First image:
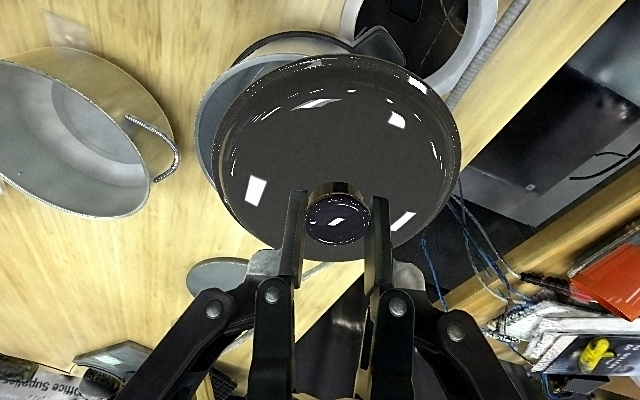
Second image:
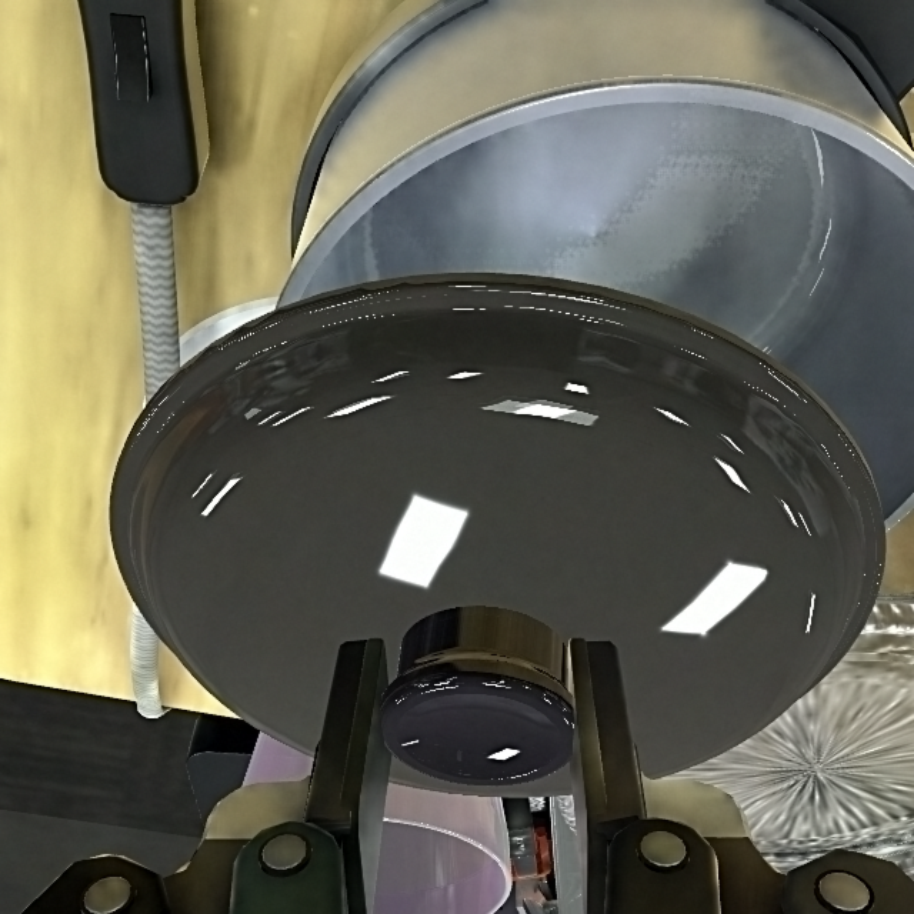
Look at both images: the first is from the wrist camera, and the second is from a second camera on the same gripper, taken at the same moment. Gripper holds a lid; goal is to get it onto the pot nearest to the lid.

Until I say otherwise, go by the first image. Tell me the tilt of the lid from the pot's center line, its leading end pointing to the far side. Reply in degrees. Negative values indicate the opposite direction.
0.5

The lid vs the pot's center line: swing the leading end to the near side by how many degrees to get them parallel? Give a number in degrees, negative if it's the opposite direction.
0.5

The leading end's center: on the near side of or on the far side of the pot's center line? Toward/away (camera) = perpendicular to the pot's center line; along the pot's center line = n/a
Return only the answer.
near side

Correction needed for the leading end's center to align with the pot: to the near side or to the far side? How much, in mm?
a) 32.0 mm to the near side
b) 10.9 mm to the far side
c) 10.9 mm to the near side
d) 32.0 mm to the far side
b

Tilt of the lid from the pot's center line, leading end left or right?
left

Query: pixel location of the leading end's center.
[334, 184]

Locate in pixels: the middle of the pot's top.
[296, 164]

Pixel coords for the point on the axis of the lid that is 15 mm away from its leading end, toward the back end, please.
[335, 204]

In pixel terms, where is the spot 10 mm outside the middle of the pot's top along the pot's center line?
[294, 174]

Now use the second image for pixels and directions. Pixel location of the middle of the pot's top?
[620, 422]

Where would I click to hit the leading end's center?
[488, 582]

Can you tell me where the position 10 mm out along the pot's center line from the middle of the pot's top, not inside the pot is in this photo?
[625, 463]

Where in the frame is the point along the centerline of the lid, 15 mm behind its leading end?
[483, 660]

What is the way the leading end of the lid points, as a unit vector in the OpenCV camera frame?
[0.07, -0.71, 0.70]

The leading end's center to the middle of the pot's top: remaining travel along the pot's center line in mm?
27.6 mm

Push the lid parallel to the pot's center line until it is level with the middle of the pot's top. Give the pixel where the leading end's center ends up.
[486, 462]

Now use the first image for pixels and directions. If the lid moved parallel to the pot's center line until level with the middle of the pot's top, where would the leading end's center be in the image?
[336, 155]
